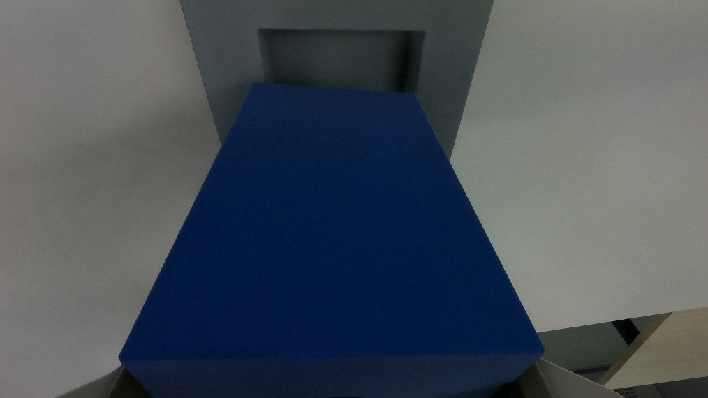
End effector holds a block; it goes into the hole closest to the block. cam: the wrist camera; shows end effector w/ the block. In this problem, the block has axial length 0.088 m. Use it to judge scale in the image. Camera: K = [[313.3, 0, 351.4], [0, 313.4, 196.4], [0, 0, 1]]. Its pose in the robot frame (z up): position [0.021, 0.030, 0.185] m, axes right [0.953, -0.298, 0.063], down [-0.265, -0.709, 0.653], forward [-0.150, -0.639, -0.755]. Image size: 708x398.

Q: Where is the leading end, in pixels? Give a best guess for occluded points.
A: [331, 156]
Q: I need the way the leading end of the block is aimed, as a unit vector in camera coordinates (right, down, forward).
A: [-0.05, -0.65, 0.75]
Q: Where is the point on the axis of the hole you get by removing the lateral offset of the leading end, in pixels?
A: [345, 139]
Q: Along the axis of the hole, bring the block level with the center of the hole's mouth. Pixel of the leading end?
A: [330, 124]
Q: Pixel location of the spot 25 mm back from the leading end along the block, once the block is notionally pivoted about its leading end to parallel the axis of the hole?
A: [333, 210]
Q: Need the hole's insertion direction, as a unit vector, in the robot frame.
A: [0.00, 0.00, -1.00]
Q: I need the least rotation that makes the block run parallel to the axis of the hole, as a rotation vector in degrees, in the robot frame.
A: [0, 0, 0]
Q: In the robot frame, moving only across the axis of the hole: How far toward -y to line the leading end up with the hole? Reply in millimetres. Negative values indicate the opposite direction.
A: -4.3
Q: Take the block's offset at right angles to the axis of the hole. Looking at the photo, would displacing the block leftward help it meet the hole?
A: No
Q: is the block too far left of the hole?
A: yes
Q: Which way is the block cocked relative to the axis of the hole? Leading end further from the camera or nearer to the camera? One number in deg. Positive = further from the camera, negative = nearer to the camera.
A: 0
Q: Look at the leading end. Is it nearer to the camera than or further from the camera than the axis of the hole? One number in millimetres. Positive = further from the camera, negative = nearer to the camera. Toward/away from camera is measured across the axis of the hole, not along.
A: 5.8
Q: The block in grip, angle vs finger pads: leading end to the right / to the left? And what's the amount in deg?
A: 0°
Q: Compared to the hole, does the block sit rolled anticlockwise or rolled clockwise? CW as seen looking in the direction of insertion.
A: clockwise
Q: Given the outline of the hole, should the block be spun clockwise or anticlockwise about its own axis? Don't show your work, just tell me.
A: anticlockwise
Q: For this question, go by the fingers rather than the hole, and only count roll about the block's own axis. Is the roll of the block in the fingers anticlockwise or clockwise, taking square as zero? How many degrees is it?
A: clockwise, 2°
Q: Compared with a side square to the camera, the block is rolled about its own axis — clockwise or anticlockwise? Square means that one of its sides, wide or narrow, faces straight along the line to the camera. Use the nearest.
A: clockwise
